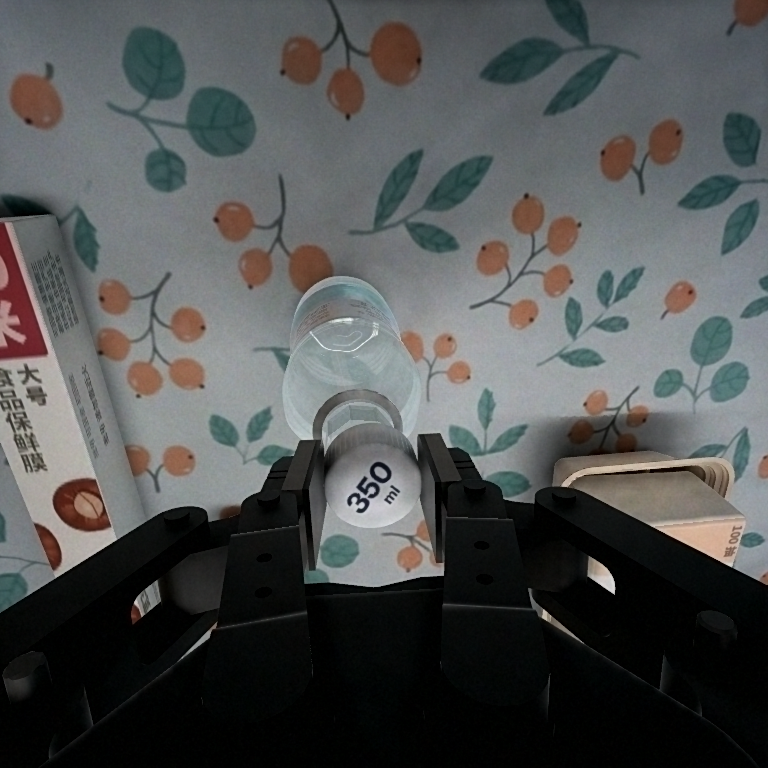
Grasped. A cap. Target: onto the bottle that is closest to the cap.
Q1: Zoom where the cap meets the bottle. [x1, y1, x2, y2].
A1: [290, 390, 430, 530]
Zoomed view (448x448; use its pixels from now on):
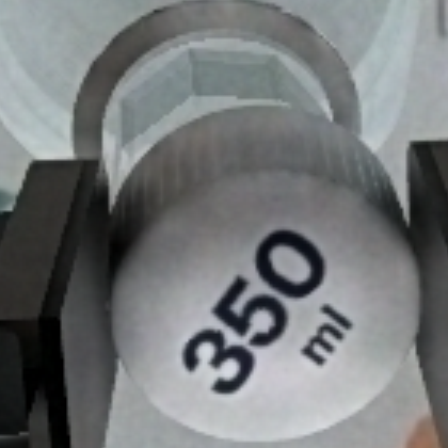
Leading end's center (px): (255, 237)
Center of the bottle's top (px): (226, 196)
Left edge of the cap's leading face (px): (109, 260)
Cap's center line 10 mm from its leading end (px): (264, 289)
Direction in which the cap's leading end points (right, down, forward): [-0.11, -0.35, 0.93]

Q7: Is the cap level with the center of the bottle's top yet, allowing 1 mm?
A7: No
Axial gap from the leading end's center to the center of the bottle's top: 6.3 mm
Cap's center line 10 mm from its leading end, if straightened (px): (264, 292)
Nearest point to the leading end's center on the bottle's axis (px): (230, 228)
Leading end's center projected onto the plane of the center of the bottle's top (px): (250, 205)

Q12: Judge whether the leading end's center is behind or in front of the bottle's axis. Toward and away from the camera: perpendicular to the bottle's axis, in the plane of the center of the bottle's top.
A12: Behind

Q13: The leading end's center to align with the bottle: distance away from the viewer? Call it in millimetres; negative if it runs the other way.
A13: -1.5

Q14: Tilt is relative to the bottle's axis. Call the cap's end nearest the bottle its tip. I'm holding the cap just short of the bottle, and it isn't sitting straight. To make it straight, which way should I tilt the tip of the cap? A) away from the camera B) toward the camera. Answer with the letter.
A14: B
